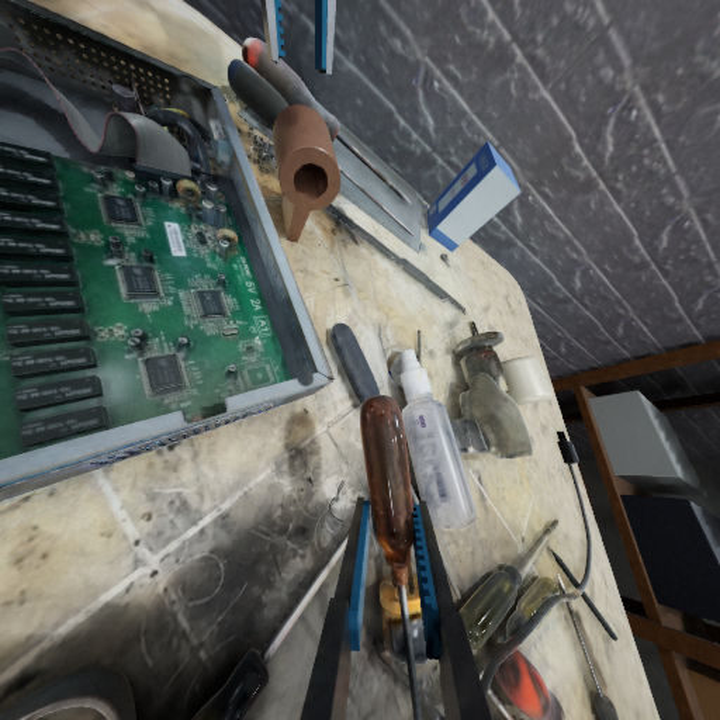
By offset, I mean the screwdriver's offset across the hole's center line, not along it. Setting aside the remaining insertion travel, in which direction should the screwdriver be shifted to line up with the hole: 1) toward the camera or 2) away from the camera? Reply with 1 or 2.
2
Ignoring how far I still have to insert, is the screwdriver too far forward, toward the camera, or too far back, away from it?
It's too far forward.
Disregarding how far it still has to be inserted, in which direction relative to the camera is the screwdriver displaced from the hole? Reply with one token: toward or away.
toward
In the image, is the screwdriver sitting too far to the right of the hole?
Yes
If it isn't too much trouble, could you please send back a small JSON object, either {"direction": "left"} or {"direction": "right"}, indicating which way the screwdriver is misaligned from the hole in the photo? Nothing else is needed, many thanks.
{"direction": "right"}
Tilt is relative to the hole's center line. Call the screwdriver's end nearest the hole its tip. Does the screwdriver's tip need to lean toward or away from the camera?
It needs to lean away from the camera.
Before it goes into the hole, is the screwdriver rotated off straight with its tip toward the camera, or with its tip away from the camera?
It's rotated with its tip toward the camera.
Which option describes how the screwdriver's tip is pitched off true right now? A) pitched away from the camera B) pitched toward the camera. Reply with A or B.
B
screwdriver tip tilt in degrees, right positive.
7
